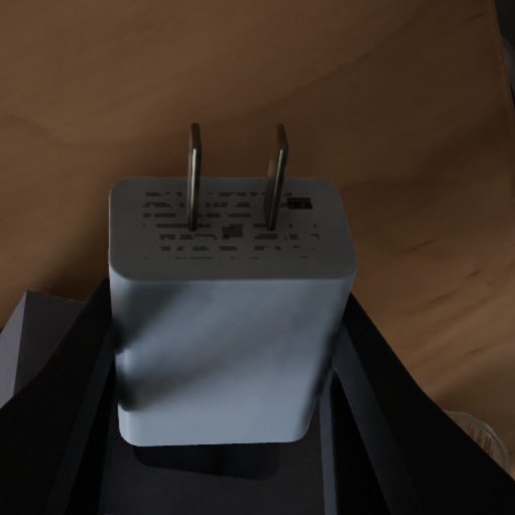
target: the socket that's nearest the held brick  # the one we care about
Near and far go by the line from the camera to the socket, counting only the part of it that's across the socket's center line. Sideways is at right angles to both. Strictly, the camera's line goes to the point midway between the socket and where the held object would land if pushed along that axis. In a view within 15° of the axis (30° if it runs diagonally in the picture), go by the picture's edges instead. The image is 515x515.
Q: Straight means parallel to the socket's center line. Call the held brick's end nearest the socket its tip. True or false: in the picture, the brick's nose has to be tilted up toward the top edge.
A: True
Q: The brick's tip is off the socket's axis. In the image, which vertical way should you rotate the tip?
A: Up
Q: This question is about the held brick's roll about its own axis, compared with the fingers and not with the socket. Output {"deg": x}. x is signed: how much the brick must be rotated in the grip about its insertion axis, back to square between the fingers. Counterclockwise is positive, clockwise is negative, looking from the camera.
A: {"deg": -5}
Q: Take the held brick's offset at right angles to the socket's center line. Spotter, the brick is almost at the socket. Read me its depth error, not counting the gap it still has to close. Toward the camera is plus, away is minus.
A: +10.8 mm
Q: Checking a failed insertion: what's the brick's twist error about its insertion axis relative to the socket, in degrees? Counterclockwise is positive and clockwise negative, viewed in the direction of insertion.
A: 2°
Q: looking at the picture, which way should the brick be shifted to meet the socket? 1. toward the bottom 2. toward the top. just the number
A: 1
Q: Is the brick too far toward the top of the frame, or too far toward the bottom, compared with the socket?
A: Too far toward the top
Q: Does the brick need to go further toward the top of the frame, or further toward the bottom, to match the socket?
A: Further toward the bottom
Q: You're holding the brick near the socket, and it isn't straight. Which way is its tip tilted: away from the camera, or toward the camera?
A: away
